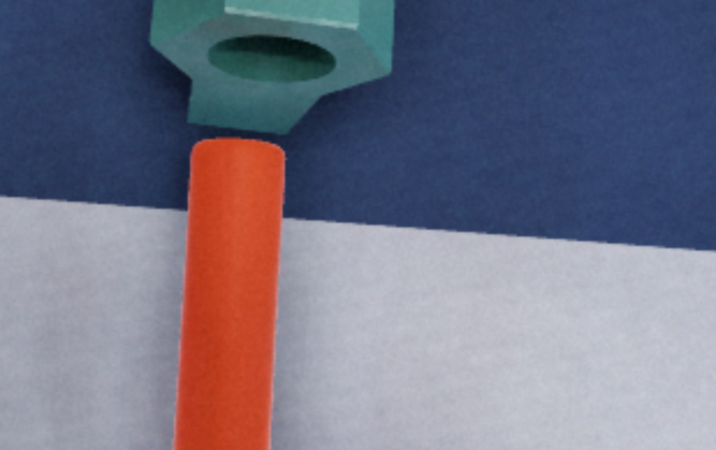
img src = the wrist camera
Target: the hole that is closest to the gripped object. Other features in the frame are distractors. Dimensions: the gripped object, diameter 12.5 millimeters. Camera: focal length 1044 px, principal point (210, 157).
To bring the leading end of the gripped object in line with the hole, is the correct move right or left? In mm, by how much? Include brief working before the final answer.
Leading end at (238, 146), hole at (271, 60)
Gap along the axis ≈ 10.6 mm
Pushed straight in, it lands at (245, 72)
Its miss has a component of 25.2 px left
Scale that way ≈ 7.47 px/mm
Offset = 25.2 / 7.47 = 3.4 mm
Answer: right, 3.4 mm
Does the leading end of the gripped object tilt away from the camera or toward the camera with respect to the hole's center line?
toward
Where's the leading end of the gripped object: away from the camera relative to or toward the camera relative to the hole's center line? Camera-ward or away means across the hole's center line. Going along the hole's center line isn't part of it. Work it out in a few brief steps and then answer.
Leading end at (238, 146), hole at (271, 60)
Gap along the axis ≈ 10.6 mm
Pushed straight in, it lands at (245, 72)
Its miss has a component of 13.8 px away from the camera
Scale that way ≈ 2.61 px/mm
Offset = 13.8 / 2.61 = 5.3 mm
Answer: away
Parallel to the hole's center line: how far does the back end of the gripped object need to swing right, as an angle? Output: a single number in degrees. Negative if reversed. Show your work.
Leading end at (238, 146)
30 mm back along its center line: (225, 375)
If it were straight, that would be at (219, 374)
The difference has a component of 5.7 px right
At about 7.84 px/mm, that's 5.7 / 7.84 = 0.7 mm
Its back end leans asin(0.7 / 30) = 1° that way, so its leading end points left
Answer: -1
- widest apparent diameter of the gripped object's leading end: 94 px
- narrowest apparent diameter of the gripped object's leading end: 17 px
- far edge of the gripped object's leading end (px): (238, 154)
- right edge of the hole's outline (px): (336, 65)
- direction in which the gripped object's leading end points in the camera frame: [0.06, -0.98, 0.17]
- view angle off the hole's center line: 69 deg
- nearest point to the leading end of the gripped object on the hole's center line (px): (265, 137)
